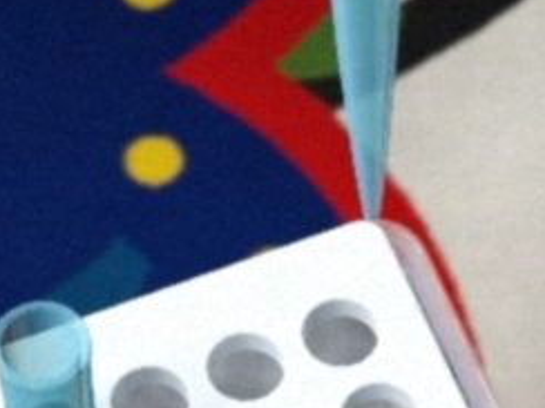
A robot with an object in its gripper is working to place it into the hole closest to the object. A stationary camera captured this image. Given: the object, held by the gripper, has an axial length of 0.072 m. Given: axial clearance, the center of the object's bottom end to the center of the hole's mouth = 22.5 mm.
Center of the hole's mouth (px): (341, 332)
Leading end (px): (372, 216)
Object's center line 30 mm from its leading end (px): (366, 25)
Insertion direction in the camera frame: [-0.03, 0.47, 0.88]
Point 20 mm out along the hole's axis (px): (340, 235)
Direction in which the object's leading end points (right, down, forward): [-0.01, 0.56, 0.83]
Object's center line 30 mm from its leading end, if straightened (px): (372, 52)
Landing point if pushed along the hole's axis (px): (371, 325)
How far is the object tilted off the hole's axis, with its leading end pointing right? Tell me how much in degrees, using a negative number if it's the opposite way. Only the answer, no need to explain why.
1
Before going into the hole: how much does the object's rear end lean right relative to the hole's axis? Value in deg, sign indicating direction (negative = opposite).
-1
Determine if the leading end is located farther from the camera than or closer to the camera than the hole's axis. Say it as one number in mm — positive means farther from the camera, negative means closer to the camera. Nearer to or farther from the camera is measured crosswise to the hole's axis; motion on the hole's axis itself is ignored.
0.7
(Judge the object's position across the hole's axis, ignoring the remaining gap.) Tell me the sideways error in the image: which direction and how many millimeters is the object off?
Right, 3.1 mm
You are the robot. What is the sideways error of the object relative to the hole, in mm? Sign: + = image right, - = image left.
+3.1 mm
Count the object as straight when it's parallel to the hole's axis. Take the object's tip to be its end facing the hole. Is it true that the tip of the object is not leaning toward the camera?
No
